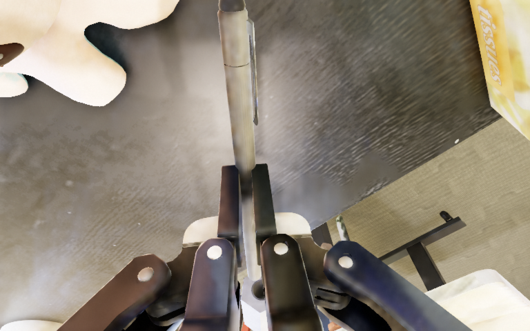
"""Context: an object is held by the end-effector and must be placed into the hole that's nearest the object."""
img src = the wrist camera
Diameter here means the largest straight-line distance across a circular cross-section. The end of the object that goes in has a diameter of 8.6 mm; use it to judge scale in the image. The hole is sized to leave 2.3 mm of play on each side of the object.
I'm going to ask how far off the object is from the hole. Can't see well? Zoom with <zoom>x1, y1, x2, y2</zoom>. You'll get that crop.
<zoom>210, 230, 310, 330</zoom>
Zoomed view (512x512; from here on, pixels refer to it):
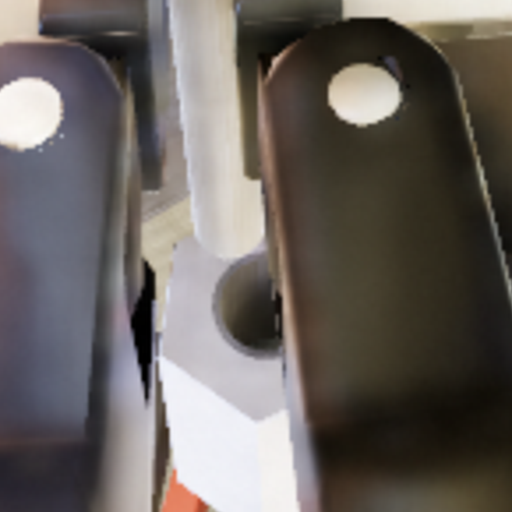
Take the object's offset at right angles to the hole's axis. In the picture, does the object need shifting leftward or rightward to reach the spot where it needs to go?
It needs shifting rightward.
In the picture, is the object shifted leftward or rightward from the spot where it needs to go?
It's shifted leftward.
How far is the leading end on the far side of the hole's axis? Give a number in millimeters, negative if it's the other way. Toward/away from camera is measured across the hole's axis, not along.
-5
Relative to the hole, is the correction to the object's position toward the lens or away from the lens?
Away from the lens
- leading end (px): (230, 228)
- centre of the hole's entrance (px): (267, 303)
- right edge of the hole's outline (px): (314, 299)
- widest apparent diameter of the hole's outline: 95 px
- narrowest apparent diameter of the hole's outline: 92 px
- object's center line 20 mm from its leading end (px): (222, 138)
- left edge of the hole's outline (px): (220, 307)
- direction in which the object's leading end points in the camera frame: [0.02, 0.75, 0.66]
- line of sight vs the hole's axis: 25.8°
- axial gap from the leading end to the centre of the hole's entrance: 31 mm
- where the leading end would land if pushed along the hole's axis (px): (239, 344)
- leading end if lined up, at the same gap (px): (261, 185)
